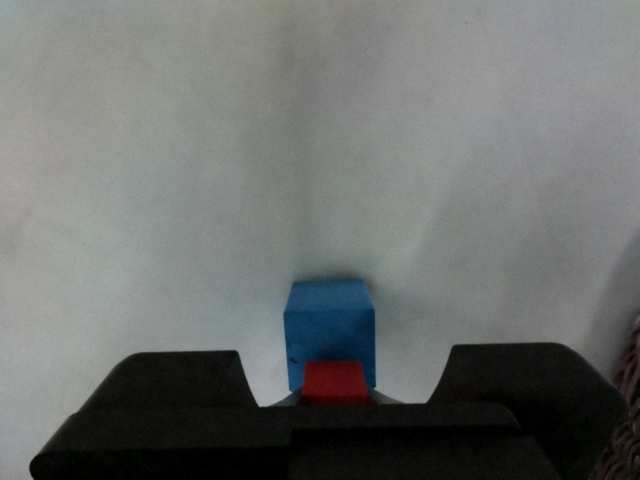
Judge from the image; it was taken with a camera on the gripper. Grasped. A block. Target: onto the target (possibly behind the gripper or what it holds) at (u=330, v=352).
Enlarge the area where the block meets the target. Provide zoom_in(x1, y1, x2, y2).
zoom_in(240, 290, 430, 480)
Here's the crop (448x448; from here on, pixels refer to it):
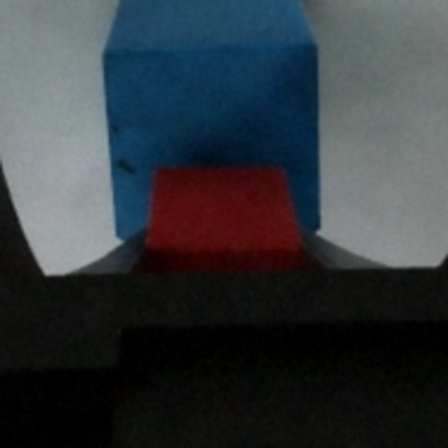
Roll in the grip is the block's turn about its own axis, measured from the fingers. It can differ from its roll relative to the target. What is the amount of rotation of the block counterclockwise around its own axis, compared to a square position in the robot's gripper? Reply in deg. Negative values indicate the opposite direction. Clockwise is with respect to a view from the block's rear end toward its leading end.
-1
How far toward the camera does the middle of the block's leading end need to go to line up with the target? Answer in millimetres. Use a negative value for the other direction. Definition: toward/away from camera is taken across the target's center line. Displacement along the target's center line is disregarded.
14.0
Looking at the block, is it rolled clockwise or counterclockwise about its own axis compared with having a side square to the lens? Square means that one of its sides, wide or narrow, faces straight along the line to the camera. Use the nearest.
clockwise
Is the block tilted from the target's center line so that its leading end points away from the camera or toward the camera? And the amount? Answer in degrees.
away, 4°
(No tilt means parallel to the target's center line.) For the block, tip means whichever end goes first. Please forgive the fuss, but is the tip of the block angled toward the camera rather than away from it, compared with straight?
No
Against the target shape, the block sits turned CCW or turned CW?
CW
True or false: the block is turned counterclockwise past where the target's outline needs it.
False
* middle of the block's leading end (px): (219, 228)
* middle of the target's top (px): (213, 146)
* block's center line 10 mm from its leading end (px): (220, 257)
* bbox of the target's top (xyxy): [99, 42, 322, 244]
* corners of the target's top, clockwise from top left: (99, 52), (318, 42), (322, 236), (115, 244)
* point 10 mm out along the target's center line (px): (214, 172)
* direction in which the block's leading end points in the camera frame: [0.02, -0.12, 0.99]
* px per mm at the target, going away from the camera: 3.9
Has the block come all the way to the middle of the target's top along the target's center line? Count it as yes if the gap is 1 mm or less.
no
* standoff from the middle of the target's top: 9.7 mm
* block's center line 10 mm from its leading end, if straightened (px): (221, 260)
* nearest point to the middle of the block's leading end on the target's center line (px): (214, 171)
